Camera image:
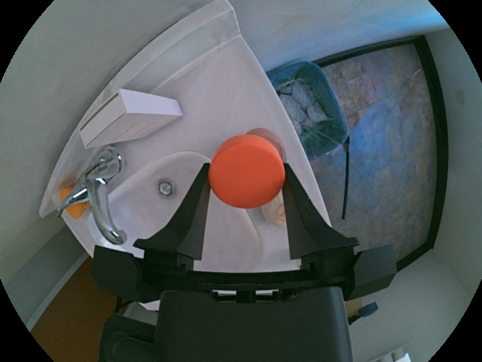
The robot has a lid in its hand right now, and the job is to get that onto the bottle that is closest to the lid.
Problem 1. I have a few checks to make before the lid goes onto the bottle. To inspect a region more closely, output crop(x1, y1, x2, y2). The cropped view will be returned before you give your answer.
crop(190, 100, 330, 240)
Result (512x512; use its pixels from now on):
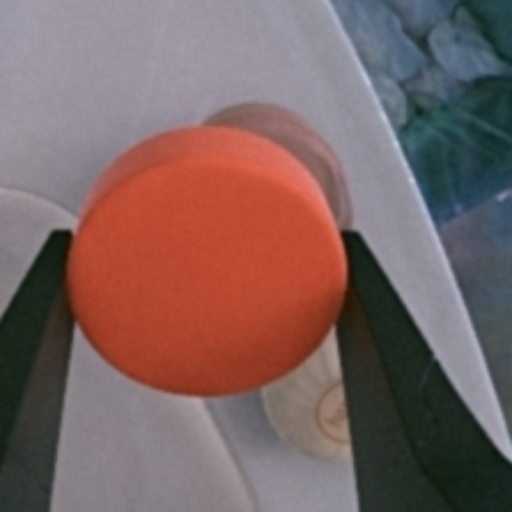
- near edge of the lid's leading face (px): x=210, y=125
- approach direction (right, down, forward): [0.08, -0.38, 0.92]
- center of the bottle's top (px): x=259, y=222
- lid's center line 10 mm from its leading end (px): x=206, y=272
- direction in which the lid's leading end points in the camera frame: [0.00, -0.53, 0.84]
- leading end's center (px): x=205, y=249

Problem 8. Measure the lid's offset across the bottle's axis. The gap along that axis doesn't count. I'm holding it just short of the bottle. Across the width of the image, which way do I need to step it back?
To the right.
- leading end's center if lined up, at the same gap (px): x=262, y=257
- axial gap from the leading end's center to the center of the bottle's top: 28 mm
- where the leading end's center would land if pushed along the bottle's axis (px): x=211, y=215

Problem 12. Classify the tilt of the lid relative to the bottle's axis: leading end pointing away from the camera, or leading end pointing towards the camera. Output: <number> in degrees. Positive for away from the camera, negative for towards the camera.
-10

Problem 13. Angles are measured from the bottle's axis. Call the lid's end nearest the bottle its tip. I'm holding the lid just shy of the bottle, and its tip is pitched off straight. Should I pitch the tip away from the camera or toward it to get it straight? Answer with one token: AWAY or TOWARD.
AWAY

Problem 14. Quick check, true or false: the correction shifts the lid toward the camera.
False

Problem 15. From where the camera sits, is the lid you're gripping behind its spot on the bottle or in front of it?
In front
